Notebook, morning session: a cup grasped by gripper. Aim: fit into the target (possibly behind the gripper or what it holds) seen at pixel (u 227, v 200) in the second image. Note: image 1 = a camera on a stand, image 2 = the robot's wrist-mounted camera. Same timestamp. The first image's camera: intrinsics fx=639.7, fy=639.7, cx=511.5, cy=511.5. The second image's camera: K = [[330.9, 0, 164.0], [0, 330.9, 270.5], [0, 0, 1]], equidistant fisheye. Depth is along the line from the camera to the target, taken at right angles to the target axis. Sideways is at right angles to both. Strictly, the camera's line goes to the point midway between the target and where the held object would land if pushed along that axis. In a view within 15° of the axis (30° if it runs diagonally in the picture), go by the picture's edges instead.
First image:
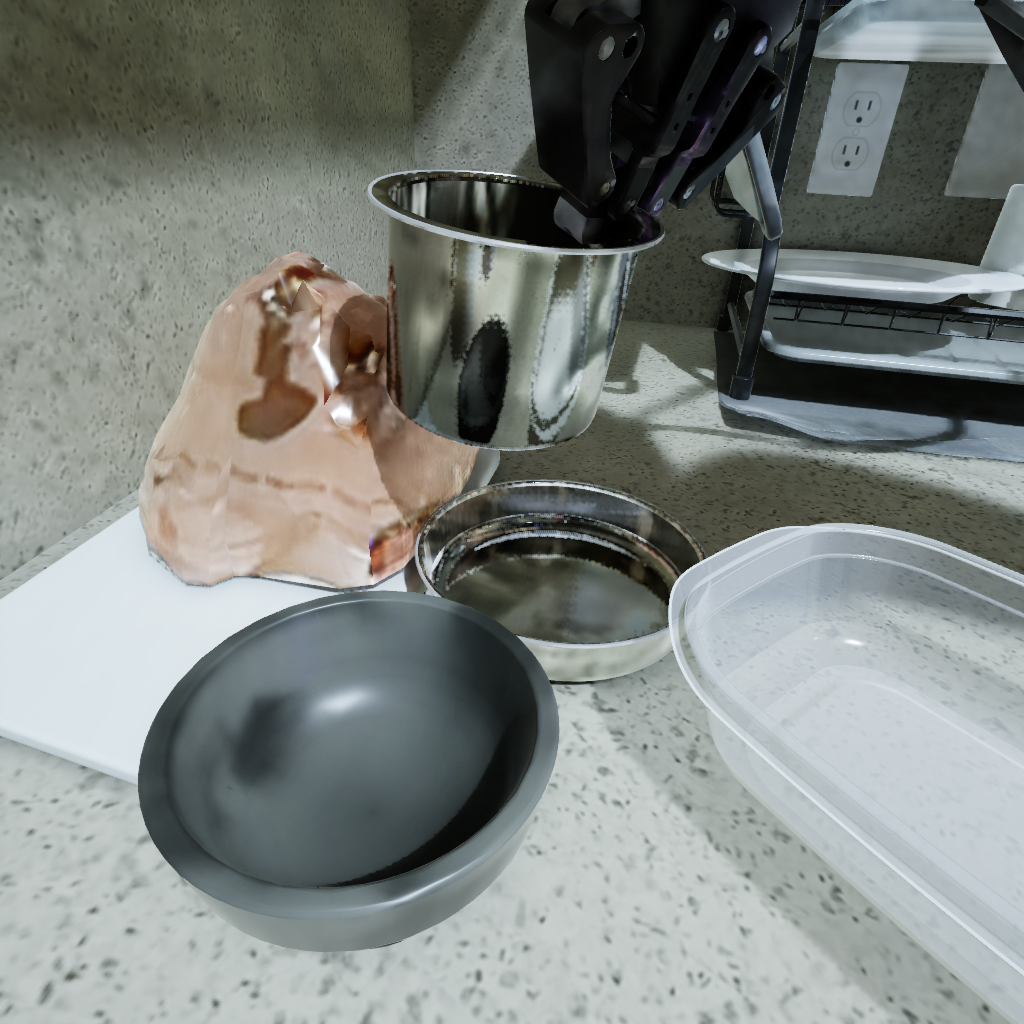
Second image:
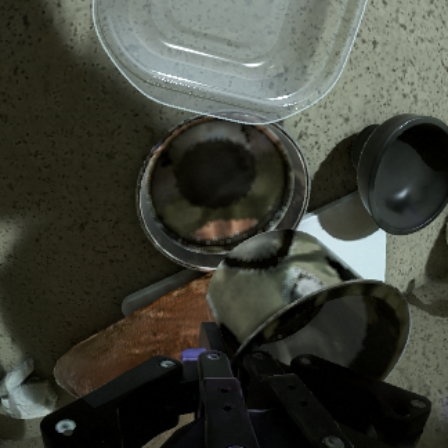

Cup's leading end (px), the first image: (492, 397)
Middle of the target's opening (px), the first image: (562, 547)
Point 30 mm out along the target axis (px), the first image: (567, 490)
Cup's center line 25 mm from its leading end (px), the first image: (500, 340)
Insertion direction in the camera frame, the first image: [-0.04, 0.86, 0.51]
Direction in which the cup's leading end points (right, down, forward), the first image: [-0.15, 0.79, 0.60]
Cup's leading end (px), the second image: (272, 291)
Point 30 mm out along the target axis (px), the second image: (236, 219)
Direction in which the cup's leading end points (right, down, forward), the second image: [-0.07, -0.48, 0.88]
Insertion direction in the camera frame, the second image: [-0.05, -0.61, 0.79]
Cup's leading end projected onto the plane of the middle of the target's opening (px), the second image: (245, 233)
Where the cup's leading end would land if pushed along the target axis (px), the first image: (488, 537)
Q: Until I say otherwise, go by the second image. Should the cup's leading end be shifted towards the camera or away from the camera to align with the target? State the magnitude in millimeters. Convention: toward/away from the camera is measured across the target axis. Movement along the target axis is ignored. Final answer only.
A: 34.9 mm towards
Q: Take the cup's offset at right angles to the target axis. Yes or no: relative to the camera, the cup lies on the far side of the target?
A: Yes
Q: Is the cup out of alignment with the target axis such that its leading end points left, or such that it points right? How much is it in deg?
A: 5° left
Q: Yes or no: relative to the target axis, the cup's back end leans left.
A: No
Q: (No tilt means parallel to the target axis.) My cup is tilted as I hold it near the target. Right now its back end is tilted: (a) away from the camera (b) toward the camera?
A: b
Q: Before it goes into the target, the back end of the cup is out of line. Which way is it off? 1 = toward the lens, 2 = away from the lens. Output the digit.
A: 1
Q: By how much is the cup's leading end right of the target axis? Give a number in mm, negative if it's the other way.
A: 1.2
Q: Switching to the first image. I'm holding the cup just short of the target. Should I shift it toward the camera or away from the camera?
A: I should shift it toward the camera.
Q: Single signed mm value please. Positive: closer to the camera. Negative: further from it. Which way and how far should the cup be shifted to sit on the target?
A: 4.3
